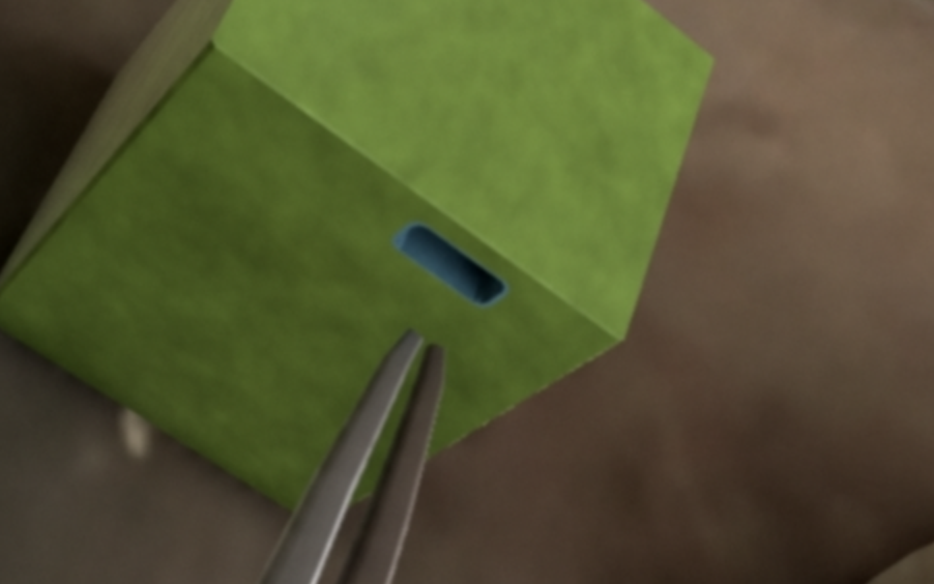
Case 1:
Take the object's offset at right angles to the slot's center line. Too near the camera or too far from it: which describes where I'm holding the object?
Too far from it.

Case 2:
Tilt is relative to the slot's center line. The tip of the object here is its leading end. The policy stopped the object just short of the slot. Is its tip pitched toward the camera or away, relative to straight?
Its tip is pitched toward the camera.

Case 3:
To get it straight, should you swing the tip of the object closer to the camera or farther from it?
farther

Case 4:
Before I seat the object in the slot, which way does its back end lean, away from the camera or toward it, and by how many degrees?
Away from the camera, by 1.6 degrees.

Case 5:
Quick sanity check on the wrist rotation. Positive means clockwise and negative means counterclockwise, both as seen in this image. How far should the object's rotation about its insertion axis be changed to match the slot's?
7.4°

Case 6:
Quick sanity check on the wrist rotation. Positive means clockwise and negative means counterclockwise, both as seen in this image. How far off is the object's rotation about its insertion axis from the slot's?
-7.4°
